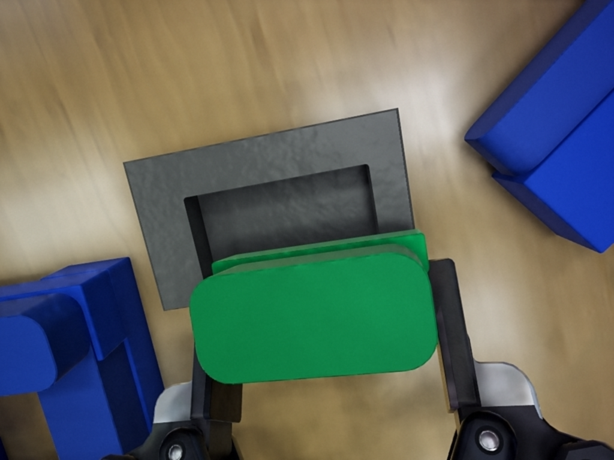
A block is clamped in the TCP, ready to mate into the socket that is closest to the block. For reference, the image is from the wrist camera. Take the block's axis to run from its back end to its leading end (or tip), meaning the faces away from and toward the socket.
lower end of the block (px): (329, 288)
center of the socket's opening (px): (283, 227)
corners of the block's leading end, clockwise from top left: (233, 254), (419, 228), (433, 324), (248, 342)
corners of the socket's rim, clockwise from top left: (182, 197), (368, 163), (383, 257), (205, 286)
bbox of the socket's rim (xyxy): [182, 163, 383, 286]
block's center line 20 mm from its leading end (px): (319, 302)
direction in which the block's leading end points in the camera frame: [0.20, -0.07, 0.98]
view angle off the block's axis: 14°
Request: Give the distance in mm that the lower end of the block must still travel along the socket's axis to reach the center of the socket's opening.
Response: Can't tell exactly from nearly end-on: roughly 3 to 18 mm. A side view would settle it.
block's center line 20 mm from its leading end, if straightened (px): (328, 312)
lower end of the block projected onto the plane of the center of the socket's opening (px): (329, 280)
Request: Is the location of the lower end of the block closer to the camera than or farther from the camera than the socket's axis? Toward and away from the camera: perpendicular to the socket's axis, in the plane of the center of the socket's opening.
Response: farther
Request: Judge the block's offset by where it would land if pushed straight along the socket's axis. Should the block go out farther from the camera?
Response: No
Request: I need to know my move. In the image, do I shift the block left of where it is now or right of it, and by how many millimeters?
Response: Left of it, 20 mm
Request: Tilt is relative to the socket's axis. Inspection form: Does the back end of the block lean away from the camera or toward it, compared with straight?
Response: The back end leans 6° toward the camera.
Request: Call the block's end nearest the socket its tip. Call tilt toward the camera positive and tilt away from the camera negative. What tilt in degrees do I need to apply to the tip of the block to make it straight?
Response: +6°
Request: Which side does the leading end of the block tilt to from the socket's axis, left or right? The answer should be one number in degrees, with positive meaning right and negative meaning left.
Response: 9
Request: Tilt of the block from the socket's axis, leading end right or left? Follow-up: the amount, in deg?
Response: 9° right
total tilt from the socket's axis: 11°
